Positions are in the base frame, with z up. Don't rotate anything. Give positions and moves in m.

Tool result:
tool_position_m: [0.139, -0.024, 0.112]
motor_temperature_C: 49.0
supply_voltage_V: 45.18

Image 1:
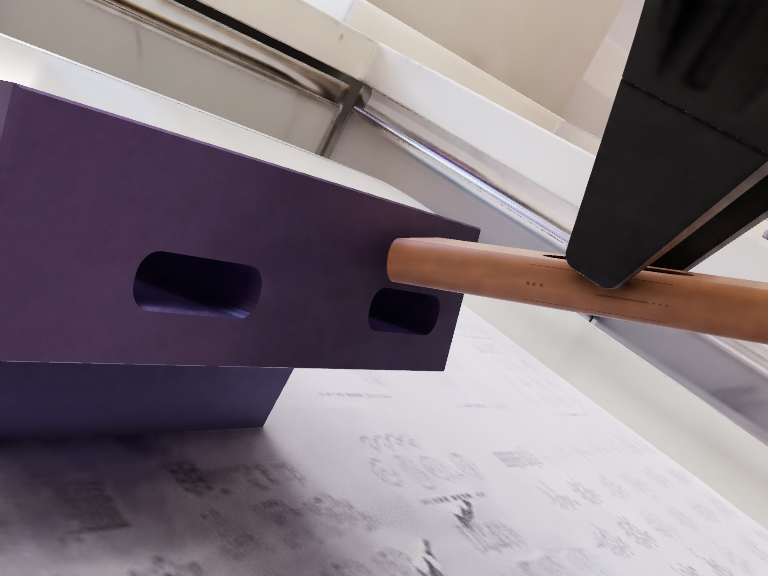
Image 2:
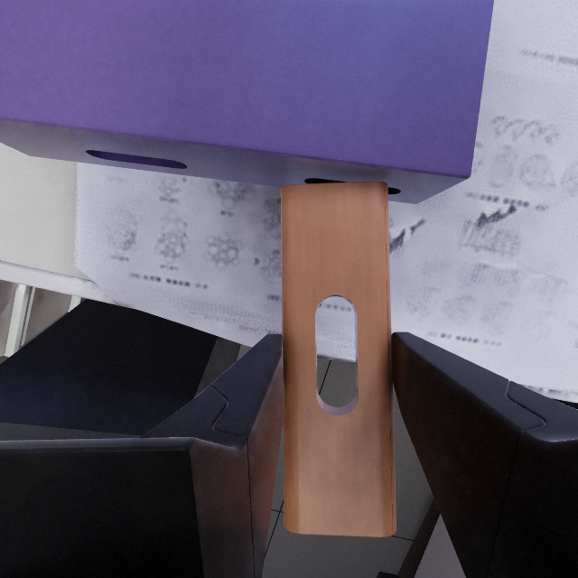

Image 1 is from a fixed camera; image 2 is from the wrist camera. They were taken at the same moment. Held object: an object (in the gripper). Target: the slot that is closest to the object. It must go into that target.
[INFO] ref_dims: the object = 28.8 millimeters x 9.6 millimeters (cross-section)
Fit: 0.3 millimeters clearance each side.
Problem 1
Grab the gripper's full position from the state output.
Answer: [0.139, -0.024, 0.112]
